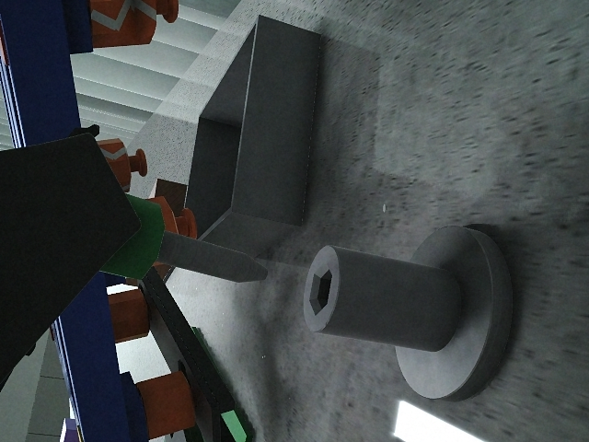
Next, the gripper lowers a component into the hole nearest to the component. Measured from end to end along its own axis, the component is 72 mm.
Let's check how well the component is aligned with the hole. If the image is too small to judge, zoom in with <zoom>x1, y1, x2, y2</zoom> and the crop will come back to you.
<zoom>120, 132, 430, 442</zoom>
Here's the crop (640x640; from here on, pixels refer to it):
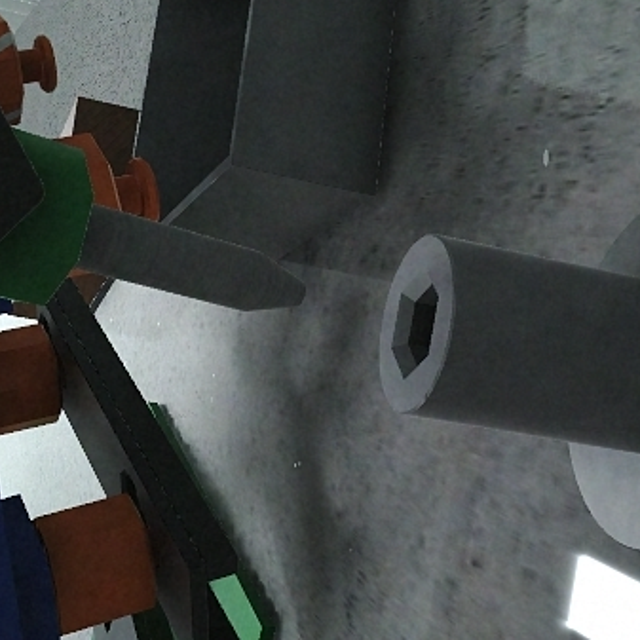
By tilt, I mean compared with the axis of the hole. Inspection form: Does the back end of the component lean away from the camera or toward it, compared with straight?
The back end leans 18.4° toward the camera.
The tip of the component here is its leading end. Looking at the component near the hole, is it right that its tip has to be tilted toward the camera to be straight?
Yes
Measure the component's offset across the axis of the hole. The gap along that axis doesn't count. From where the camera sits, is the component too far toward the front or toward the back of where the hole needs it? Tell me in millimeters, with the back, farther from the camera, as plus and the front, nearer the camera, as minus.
-1.8 mm
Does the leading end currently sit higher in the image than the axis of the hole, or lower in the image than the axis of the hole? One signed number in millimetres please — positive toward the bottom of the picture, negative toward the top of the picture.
-0.8
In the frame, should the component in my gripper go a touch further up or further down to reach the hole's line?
down
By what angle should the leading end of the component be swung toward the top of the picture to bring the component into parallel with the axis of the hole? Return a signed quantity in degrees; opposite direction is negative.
+3.6
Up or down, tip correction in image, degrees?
Up 3.6°
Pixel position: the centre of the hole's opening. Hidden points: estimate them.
[414, 323]
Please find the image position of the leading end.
[299, 294]
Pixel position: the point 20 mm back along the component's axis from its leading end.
[152, 254]
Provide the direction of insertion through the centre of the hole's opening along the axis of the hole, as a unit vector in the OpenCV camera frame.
[0.92, 0.20, 0.32]
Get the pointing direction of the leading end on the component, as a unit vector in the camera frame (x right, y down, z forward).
[0.76, 0.26, 0.60]
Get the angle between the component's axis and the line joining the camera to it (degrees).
54.4
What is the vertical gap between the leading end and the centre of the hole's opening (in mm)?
15.5
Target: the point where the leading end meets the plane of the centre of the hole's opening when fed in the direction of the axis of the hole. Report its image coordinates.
[421, 317]
